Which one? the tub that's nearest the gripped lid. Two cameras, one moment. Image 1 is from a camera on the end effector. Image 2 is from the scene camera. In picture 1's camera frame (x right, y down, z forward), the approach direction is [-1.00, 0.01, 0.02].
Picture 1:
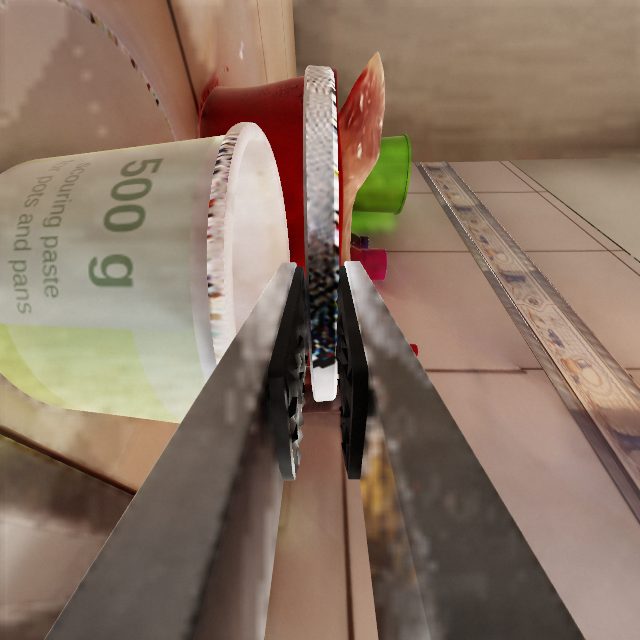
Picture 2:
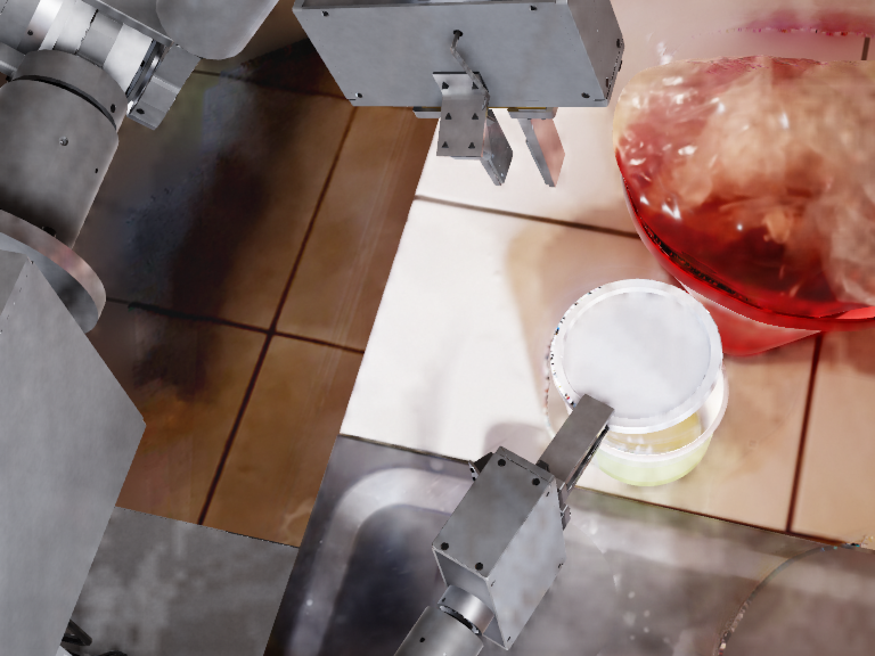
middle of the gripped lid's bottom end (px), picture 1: x=314, y=255
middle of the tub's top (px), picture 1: x=275, y=292
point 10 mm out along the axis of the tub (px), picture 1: x=298, y=292
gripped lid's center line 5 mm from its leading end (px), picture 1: x=325, y=255
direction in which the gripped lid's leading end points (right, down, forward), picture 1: [-1.00, 0.02, 0.02]
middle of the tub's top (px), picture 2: x=644, y=385
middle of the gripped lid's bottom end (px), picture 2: x=635, y=356
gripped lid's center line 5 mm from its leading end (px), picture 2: x=635, y=353
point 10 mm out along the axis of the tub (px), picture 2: x=644, y=379
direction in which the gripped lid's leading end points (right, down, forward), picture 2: [0.13, 0.49, 0.86]
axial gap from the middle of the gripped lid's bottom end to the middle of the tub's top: 17.2 mm
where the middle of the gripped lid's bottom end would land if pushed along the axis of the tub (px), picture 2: x=635, y=367
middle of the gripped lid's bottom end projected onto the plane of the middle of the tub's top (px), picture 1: x=276, y=255
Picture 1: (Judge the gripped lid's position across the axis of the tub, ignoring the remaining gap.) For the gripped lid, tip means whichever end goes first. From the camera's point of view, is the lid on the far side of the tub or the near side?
The far side
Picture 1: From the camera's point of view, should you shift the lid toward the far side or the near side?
The near side
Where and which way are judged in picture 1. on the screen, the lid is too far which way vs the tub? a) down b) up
b
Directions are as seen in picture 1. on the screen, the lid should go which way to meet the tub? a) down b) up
a
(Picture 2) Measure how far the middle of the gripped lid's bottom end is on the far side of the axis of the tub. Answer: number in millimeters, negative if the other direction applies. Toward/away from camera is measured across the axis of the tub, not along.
+15.4
